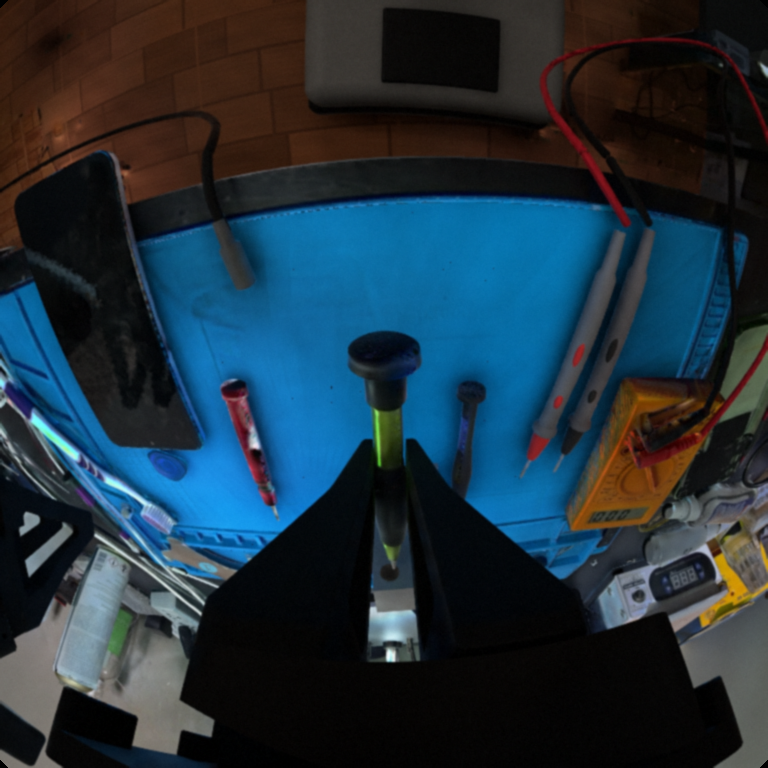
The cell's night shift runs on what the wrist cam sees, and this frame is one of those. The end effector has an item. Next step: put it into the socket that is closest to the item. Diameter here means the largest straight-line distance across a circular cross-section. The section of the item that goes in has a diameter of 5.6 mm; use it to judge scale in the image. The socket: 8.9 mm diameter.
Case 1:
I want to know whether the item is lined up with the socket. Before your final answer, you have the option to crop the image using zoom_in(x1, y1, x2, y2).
zoom_in(350, 510, 450, 610)
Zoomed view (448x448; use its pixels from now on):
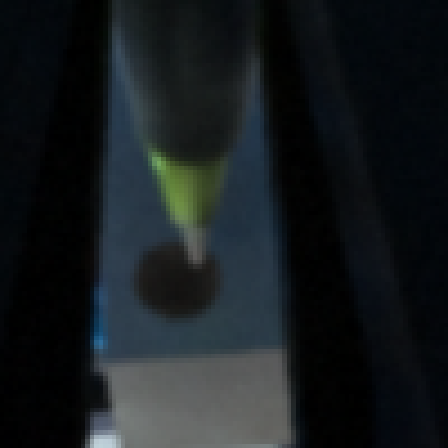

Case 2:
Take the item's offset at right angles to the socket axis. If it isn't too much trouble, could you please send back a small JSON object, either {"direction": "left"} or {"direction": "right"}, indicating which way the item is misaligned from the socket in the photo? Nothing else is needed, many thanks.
{"direction": "right"}

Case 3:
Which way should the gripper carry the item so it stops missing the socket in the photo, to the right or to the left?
It should carry it to the left.

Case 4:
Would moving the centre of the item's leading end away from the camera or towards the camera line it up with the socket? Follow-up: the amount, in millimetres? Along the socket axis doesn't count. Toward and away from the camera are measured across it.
0.4 mm towards

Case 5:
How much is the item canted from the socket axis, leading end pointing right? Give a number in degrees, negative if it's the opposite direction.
0

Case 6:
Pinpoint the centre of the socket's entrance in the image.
(177, 279)

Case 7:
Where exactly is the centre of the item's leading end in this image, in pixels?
(197, 261)

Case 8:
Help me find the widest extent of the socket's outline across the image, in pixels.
88

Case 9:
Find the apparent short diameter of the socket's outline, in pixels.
77

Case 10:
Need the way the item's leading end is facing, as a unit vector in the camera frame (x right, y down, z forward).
[0.04, 0.82, 0.57]

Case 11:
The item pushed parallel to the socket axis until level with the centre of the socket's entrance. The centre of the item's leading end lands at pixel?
(197, 274)

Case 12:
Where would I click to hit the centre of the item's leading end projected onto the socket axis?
(176, 266)

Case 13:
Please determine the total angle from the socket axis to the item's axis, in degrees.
1
